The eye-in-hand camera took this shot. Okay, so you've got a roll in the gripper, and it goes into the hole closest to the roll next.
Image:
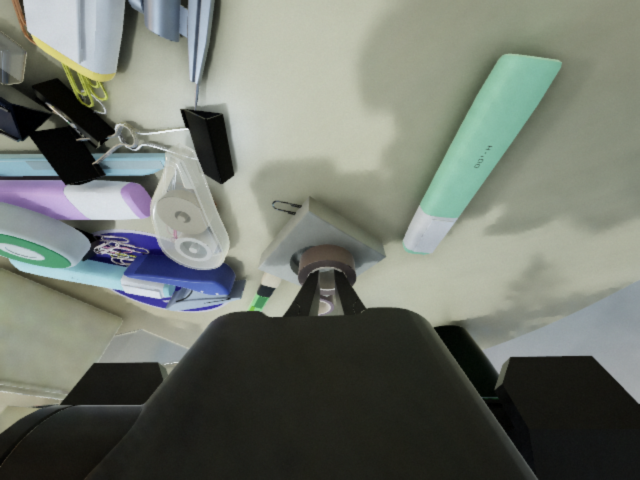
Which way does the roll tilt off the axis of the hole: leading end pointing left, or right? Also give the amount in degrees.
right, 1°
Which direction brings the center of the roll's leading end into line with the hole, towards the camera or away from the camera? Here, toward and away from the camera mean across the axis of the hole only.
away
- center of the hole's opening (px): (317, 264)
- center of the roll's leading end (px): (326, 263)
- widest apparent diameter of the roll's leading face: 54 px
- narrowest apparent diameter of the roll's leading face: 36 px
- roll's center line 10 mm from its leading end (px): (327, 274)
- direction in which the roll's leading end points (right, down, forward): [0.02, -0.69, 0.73]
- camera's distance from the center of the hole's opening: 16.1 cm
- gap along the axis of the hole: 1.3 mm
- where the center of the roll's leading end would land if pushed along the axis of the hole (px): (326, 262)
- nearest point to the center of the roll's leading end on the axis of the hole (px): (317, 266)
